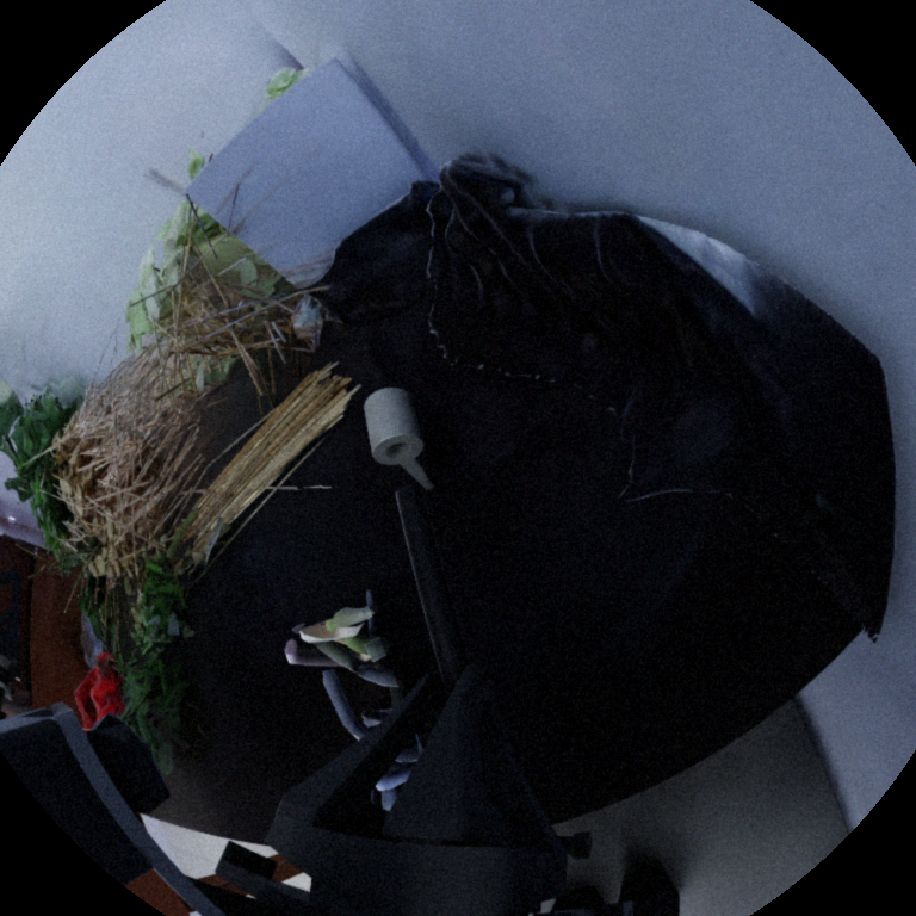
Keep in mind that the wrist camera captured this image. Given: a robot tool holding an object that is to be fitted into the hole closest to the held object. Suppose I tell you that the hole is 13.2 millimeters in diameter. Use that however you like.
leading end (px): (408, 490)
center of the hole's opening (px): (398, 450)
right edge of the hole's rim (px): (411, 447)
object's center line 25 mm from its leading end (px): (421, 541)
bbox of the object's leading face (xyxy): [395, 483, 421, 497]
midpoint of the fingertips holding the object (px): (458, 677)
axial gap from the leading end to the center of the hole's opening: 2.36 cm
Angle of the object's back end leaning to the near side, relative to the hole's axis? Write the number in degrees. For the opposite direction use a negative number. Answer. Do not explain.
0
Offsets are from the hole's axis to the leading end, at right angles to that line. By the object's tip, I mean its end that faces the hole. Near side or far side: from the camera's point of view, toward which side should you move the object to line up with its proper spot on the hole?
Far side
